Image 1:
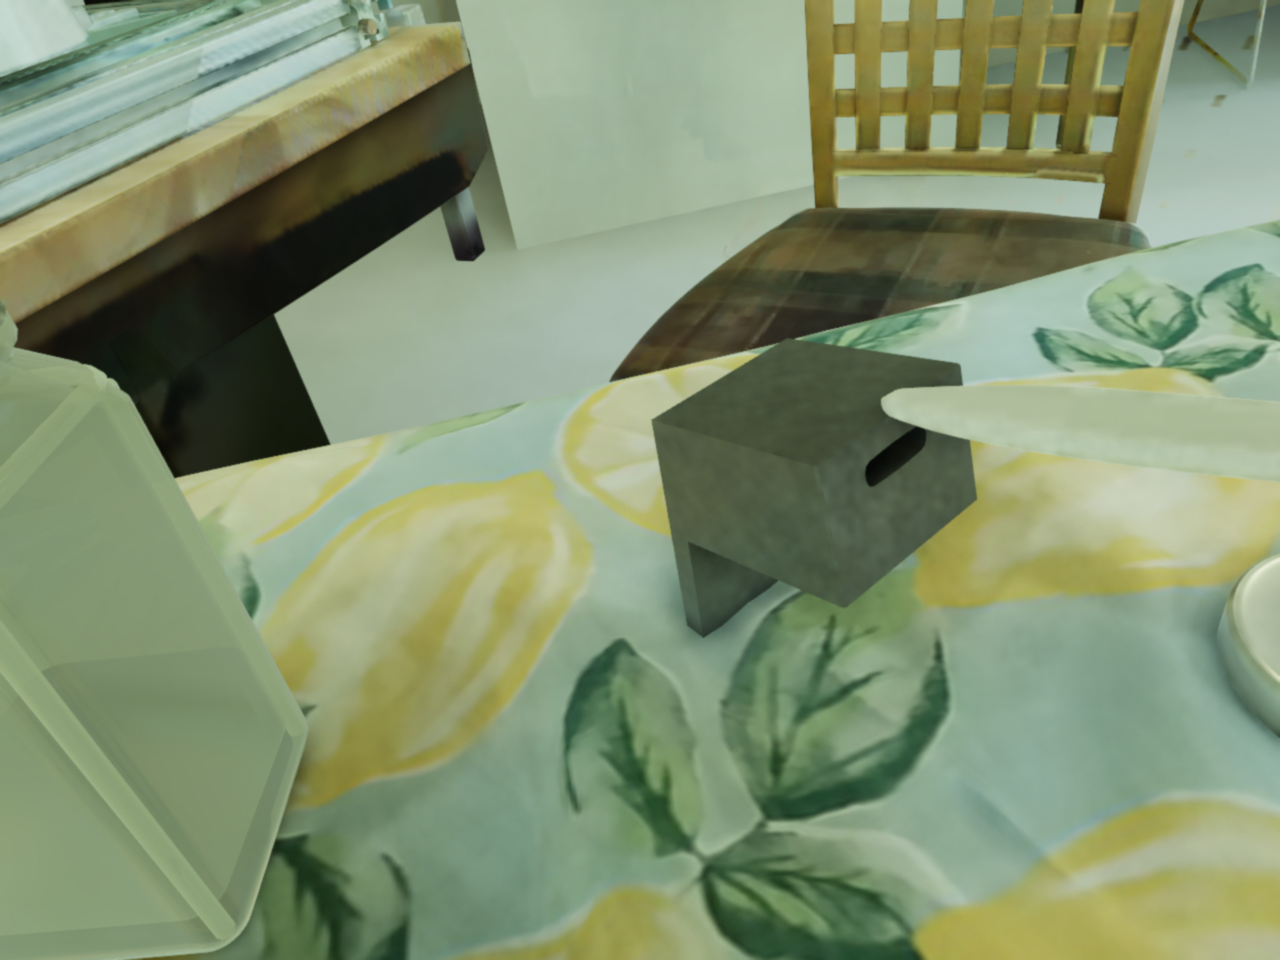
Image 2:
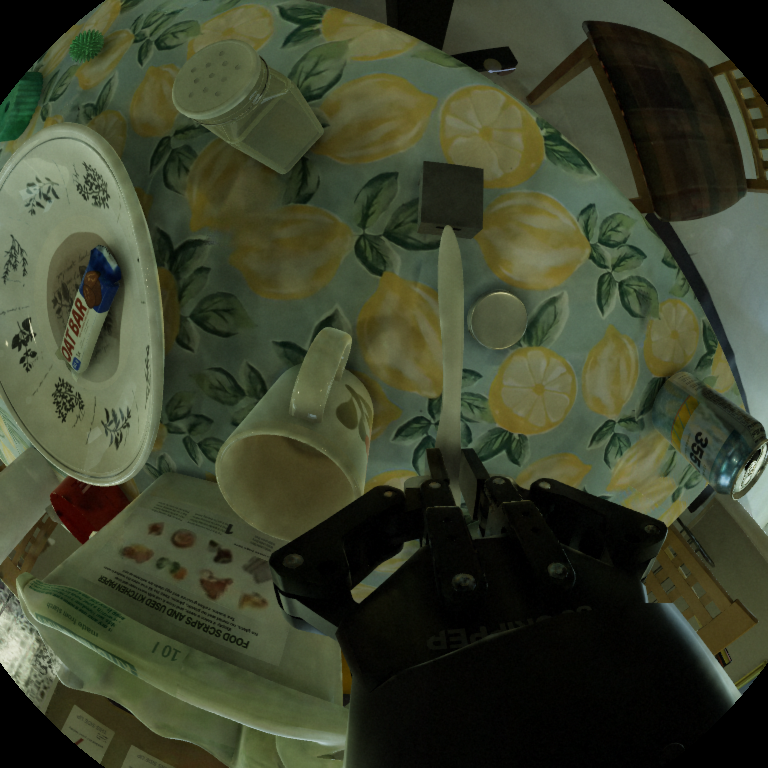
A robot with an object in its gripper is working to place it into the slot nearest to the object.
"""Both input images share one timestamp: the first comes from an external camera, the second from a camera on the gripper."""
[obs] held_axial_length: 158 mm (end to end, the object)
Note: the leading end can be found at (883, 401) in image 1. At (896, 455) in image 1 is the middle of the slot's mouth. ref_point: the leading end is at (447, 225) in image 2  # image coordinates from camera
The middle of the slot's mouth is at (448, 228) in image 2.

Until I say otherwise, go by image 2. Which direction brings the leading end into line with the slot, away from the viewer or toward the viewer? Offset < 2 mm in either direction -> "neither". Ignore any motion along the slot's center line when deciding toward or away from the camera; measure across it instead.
away
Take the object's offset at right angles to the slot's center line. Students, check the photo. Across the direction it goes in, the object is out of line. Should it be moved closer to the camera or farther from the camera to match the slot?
Farther
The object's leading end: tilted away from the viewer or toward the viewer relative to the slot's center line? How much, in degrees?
0°
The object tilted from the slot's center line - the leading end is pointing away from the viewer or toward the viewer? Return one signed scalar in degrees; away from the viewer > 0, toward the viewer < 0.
0
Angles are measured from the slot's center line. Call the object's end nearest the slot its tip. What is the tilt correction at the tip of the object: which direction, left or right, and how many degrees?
Right, 6°
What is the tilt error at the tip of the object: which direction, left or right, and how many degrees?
Left, 6°
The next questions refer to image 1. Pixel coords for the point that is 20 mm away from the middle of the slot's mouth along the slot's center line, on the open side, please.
(1029, 488)
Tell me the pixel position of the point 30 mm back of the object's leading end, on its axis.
(1120, 427)
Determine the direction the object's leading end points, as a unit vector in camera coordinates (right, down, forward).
[-0.66, -0.16, 0.73]
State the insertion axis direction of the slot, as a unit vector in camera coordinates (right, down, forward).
[-0.60, -0.22, 0.77]
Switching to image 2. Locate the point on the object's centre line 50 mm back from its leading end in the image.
(451, 327)
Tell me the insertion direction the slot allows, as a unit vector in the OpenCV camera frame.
[0.06, -0.97, -0.21]
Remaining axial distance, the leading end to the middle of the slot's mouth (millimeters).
1 mm
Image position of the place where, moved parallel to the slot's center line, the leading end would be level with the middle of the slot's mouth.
(447, 223)
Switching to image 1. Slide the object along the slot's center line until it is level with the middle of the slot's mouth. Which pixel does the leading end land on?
(876, 399)
